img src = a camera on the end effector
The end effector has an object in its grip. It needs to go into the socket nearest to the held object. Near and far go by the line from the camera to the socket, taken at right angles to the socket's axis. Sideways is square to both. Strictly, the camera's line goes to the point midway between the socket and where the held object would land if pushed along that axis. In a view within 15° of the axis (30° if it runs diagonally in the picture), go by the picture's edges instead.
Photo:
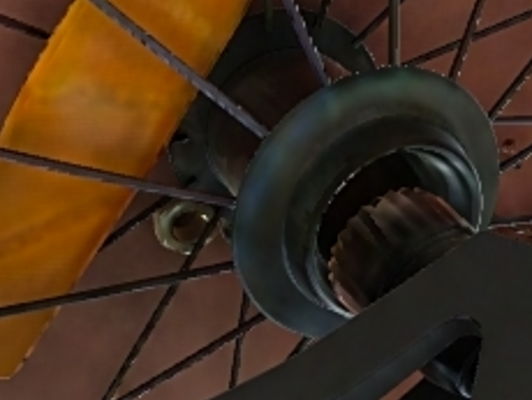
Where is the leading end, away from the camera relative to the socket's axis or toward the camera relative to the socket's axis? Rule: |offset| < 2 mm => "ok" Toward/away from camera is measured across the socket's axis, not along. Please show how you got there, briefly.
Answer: Leading end at (381, 241), socket at (400, 234)
Gap along the axis ≈ 8.1 mm
Pushed straight in, it lands at (359, 220)
Its miss has a component of 39.2 px toward the camera
Scale that way ≈ 4.15 px/mm
Offset = 39.2 / 4.15 = 9.4 mm
=> Toward
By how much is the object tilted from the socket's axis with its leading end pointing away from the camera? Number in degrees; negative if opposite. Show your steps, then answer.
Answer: Leading end at (381, 241)
10 mm back along its center line: (417, 275)
If it were straight, that would be at (411, 270)
The difference has a component of 8.6 px away from the camera
At about 4.37 px/mm, that's 8.6 / 4.37 = 2.0 mm
Its back end leans asin(2.0 / 10) = 12° that way, so its leading end points toward the camera
=> -12
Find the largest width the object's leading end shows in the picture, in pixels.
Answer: 134
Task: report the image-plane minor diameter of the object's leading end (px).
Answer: 80
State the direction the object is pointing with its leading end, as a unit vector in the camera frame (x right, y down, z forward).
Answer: [-0.60, -0.45, 0.66]
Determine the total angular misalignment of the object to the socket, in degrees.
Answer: 11
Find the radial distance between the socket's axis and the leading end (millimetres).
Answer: 9.9
